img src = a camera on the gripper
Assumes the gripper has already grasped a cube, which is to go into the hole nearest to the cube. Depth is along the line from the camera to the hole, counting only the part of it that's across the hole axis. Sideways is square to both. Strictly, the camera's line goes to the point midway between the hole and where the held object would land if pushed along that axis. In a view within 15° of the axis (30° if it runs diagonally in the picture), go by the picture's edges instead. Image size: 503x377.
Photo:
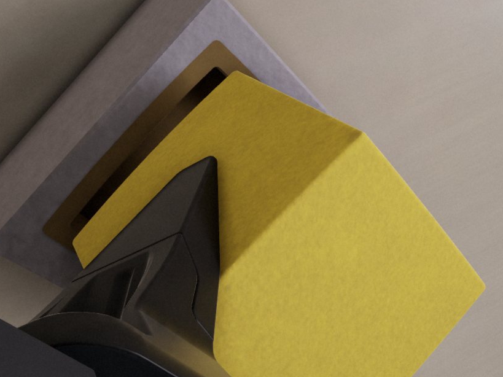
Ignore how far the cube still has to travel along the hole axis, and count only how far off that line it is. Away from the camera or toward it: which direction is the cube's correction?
Away from the camera.

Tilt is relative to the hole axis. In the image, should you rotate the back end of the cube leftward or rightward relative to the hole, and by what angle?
Leftward, 5°

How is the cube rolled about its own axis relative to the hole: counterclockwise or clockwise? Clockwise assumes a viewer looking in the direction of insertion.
Clockwise

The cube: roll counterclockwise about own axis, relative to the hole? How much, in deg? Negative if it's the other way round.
-3

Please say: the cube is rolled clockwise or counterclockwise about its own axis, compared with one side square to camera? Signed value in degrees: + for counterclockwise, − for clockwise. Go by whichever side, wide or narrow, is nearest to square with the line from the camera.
3

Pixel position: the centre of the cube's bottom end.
[228, 220]

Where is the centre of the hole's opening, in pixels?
[216, 205]

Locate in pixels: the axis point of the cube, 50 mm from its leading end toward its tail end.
[317, 308]

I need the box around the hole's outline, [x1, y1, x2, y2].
[64, 60, 342, 320]

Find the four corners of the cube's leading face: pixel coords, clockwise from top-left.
[232, 63], [356, 205], [224, 349], [64, 241]

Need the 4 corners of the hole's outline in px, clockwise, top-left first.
[214, 60], [342, 187], [218, 320], [64, 226]

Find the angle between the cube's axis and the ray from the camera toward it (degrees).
33°

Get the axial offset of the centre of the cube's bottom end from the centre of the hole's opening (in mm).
16.7 mm

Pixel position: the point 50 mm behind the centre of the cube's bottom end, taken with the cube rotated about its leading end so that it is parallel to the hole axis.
[305, 324]
